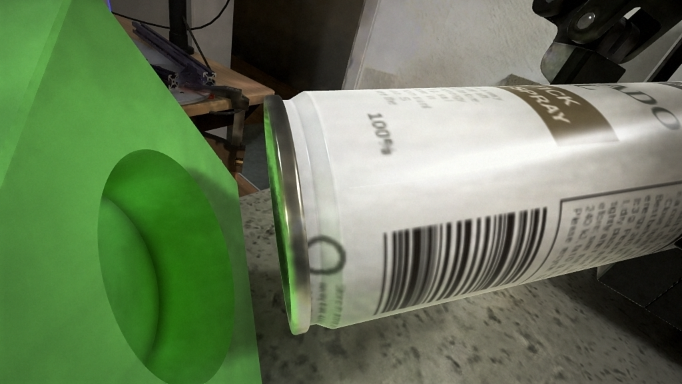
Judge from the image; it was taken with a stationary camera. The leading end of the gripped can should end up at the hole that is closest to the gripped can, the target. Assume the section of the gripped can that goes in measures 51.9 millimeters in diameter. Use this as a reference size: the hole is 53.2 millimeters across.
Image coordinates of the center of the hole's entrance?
[188, 258]
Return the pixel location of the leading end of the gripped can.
[276, 213]
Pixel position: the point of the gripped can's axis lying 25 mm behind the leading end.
[378, 200]
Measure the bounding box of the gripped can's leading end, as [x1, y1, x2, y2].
[263, 95, 293, 335]
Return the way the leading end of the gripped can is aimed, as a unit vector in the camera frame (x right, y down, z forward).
[-0.96, 0.11, -0.26]
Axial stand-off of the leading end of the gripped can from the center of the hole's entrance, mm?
23.4 mm
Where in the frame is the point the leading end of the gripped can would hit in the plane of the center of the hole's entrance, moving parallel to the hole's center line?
[173, 244]
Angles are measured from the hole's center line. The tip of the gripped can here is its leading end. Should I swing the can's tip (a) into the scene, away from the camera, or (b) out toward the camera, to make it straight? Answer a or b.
a
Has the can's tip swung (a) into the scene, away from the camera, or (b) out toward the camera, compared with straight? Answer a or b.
b
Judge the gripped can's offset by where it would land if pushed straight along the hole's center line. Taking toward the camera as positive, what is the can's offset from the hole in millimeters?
4.7 mm
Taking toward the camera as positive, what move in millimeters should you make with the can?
-4.7 mm
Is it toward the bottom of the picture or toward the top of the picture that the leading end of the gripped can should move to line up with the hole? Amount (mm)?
4.1 mm down
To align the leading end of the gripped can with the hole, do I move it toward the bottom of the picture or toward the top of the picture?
Down
